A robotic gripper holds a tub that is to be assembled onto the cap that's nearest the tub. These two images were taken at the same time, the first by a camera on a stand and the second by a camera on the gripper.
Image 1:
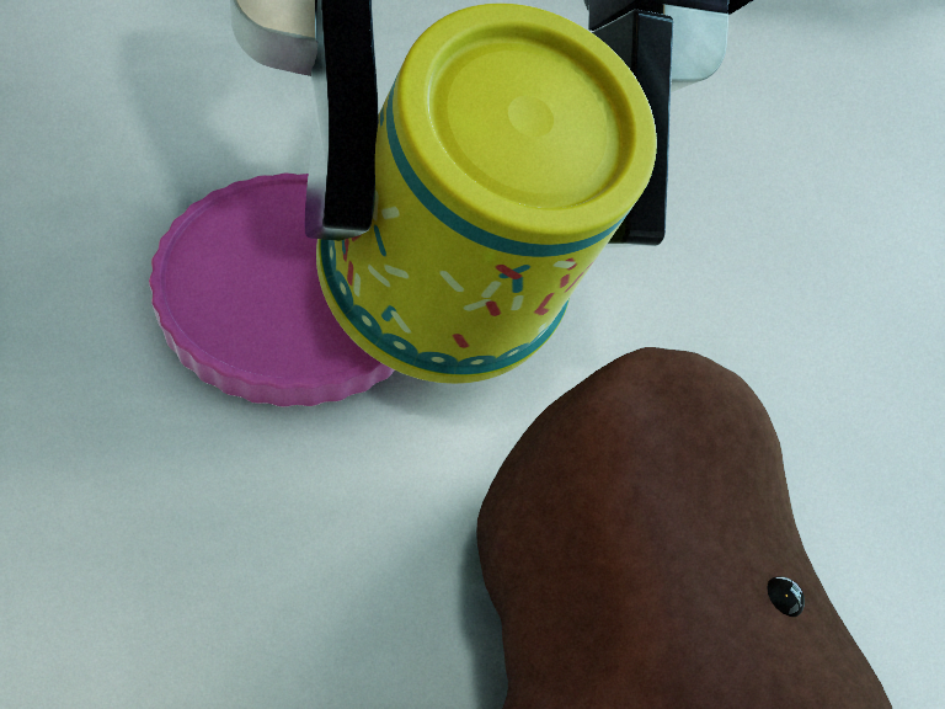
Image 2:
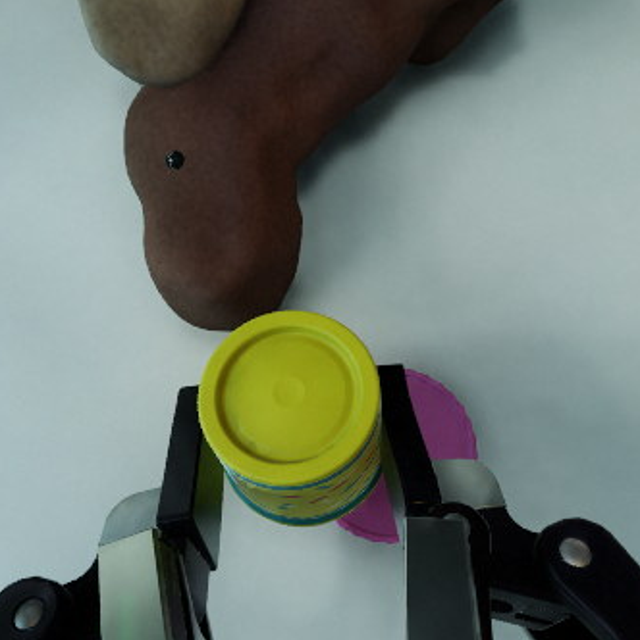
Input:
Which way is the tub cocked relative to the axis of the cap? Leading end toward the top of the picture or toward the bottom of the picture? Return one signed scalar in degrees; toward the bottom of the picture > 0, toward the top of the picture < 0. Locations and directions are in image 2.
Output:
+14
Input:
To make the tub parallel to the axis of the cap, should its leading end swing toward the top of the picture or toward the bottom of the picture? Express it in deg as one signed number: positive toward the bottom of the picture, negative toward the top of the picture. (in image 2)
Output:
-14
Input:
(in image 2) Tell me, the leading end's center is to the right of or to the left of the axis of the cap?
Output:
left
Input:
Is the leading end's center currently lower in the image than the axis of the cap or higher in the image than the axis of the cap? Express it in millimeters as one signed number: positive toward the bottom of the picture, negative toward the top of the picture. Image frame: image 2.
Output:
-4.0
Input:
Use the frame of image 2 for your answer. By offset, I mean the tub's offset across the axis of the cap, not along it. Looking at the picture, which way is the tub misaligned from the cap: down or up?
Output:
Up
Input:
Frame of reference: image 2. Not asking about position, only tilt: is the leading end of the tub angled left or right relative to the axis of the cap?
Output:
right
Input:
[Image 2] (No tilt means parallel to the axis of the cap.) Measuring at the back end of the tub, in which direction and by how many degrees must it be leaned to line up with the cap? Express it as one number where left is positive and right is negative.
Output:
-7°
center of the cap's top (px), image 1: [297, 273]
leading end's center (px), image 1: [445, 264]
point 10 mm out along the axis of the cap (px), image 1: [297, 238]
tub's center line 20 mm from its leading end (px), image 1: [476, 210]
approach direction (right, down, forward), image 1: [-0.16, 0.57, 0.81]
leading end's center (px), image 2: [305, 440]
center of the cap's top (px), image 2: [391, 452]
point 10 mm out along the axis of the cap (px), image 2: [399, 454]
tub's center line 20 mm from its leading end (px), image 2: [299, 423]
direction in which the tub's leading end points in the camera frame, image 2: [0.05, 0.40, 0.91]
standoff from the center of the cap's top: 9.8 mm
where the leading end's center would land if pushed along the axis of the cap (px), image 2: [303, 439]
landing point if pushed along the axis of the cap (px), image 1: [438, 297]
